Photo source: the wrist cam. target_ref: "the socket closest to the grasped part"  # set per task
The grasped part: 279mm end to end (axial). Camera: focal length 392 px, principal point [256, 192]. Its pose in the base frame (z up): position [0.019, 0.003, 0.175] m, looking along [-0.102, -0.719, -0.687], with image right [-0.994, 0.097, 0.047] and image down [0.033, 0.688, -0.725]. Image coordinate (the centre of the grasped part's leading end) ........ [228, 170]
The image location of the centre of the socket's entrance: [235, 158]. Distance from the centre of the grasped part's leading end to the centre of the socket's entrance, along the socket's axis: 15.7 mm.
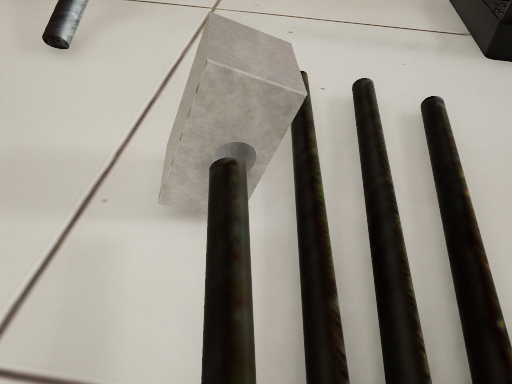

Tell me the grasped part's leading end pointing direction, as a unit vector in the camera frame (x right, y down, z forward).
[-0.05, -0.75, 0.66]
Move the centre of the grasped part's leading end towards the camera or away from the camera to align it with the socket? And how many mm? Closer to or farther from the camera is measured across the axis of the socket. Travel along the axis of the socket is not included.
Away, 5.6 mm
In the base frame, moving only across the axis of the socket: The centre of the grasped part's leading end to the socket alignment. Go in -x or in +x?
-x
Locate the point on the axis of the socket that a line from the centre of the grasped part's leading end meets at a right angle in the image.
[236, 179]
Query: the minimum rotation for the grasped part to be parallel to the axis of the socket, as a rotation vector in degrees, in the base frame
[5, 0, 1]
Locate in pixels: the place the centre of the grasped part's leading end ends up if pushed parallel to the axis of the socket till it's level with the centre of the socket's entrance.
[228, 150]
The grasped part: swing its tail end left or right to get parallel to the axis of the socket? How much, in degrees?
Right, 1°
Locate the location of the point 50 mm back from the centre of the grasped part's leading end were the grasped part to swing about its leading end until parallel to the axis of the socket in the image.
[231, 255]
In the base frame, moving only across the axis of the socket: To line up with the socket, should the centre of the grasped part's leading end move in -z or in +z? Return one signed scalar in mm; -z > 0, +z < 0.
5.5
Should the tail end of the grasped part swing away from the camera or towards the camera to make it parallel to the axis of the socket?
Towards
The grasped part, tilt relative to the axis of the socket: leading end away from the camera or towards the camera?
Towards
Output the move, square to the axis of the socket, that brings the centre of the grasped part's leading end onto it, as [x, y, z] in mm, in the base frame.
[-3.8, 0.1, -5.5]
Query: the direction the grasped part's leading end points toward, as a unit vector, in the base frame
[-0.04, -1.00, 0.09]
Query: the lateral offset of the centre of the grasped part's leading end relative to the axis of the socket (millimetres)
6.7 mm
